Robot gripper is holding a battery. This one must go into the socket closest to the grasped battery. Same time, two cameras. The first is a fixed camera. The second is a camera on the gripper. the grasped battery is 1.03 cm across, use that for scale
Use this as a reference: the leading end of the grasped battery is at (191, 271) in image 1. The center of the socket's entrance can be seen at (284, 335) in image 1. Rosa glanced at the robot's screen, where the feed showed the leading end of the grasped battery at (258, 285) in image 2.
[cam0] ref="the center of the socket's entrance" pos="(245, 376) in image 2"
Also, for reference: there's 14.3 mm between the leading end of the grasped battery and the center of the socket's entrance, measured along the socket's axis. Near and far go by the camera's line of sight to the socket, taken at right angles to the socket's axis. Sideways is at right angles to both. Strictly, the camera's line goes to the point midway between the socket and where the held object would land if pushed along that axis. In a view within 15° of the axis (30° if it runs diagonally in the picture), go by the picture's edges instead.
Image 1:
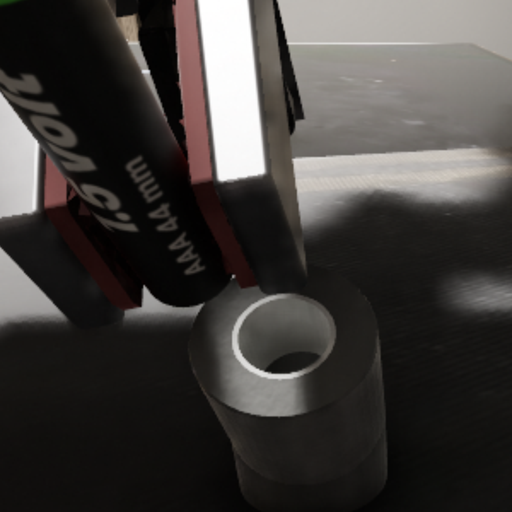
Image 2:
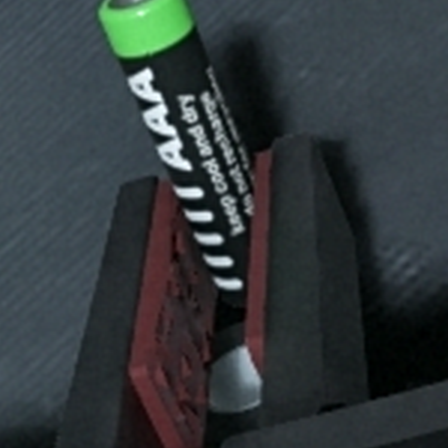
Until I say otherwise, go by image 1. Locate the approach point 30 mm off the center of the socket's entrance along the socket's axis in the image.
(232, 164)
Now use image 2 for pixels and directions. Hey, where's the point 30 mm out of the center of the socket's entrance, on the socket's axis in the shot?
(149, 210)
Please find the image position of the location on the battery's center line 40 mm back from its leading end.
(146, 18)
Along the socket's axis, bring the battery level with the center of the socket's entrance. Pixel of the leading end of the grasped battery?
(301, 362)
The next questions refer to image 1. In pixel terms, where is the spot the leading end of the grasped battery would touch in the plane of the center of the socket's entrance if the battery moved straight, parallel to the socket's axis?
(221, 339)
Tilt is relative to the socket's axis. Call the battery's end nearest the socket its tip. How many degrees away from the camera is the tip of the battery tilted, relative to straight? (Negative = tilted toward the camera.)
4°
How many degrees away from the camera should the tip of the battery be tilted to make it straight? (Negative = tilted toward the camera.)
-4°
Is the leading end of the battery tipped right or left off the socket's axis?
right
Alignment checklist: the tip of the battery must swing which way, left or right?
left
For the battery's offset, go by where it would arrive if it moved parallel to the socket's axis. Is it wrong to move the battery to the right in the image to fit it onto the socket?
No
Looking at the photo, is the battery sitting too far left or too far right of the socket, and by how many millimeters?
Too far left, 8 mm
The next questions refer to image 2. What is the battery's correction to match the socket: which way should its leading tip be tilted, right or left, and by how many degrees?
Right, 5 degrees
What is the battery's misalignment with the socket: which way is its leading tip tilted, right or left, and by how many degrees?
Left, 5 degrees
